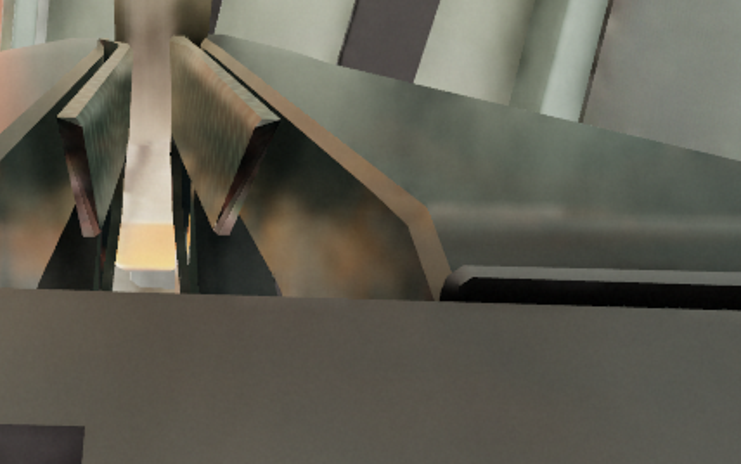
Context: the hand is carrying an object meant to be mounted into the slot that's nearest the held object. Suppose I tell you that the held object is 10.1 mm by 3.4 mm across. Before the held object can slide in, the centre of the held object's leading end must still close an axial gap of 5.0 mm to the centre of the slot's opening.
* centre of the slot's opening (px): (170, 274)
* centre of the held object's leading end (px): (148, 258)
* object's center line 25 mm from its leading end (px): (153, 169)
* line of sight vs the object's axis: 23.7 deg
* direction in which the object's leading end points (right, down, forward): [-0.04, 0.55, 0.83]
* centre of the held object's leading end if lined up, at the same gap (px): (171, 256)
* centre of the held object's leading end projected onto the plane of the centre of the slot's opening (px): (147, 277)
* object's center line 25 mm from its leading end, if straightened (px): (153, 147)
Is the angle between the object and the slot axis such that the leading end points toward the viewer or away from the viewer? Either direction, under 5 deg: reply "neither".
away
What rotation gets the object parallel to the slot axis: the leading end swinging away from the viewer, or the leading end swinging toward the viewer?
toward
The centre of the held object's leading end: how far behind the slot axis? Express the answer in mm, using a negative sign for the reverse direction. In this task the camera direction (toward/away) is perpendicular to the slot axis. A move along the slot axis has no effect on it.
-0.5
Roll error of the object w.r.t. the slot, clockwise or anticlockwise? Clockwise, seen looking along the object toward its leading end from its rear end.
anticlockwise
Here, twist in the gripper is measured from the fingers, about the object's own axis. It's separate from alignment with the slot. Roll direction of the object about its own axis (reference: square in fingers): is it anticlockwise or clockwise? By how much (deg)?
1.6 deg anticlockwise
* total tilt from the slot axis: 6.5 deg
